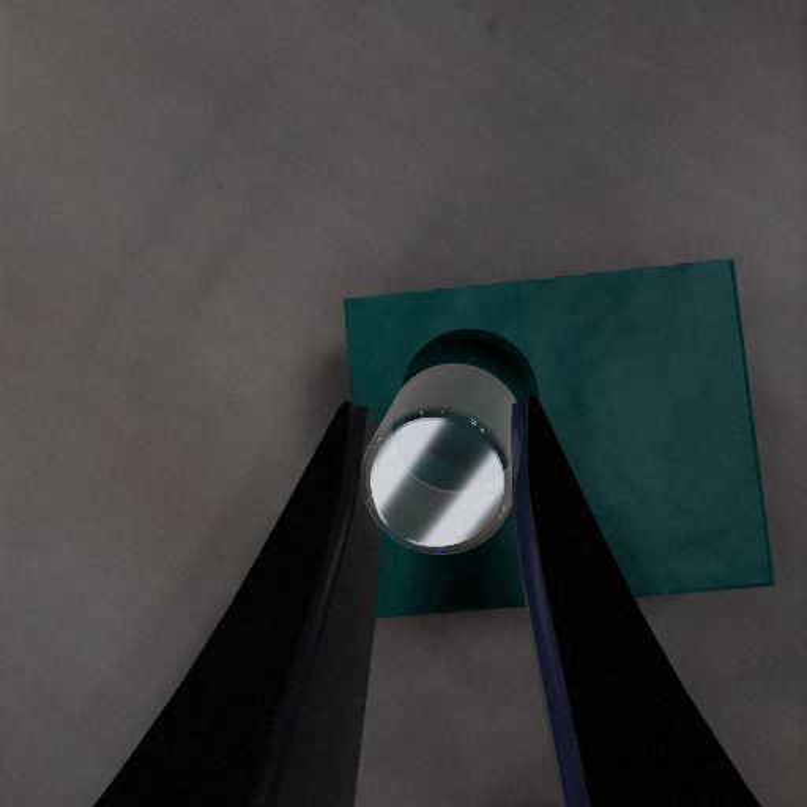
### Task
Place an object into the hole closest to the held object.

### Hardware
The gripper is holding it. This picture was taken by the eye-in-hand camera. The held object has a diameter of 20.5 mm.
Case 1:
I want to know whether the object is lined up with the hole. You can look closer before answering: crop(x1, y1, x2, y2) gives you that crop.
crop(290, 230, 640, 580)
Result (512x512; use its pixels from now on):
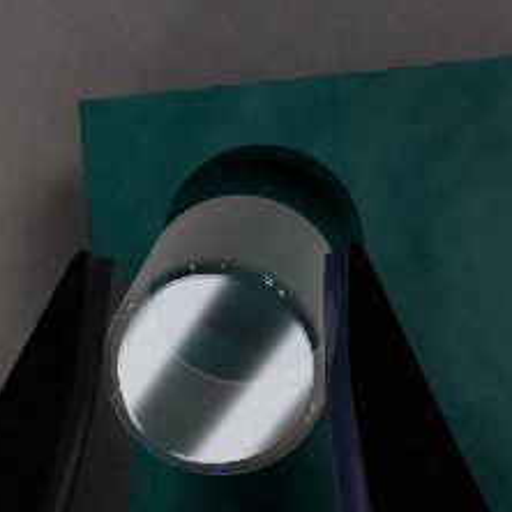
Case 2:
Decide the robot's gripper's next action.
Swing the object's upper end 5 degrees to the right and 18 degrees toward the top of the picture, pivoting on its lower end. Shift the object 2.2 mm to the right and 5.7 mm toward the top of the picture. Then guide it straight in.
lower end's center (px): x=241, y=292
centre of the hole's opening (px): x=262, y=243
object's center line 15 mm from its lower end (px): x=226, y=335
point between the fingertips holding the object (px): x=226, y=279
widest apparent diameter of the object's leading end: 199 px
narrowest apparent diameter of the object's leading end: 190 px
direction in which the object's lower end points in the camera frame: [0.15, -0.23, 0.96]
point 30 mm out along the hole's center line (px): x=267, y=211
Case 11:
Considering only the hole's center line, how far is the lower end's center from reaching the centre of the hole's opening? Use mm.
Can't tell exactly from nearly end-on: about 0 to 14 mm. A look from the side would settle it.
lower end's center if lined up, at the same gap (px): x=263, y=237
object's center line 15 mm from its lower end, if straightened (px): x=241, y=284
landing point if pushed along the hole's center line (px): x=241, y=295
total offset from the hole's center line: 6.1 mm
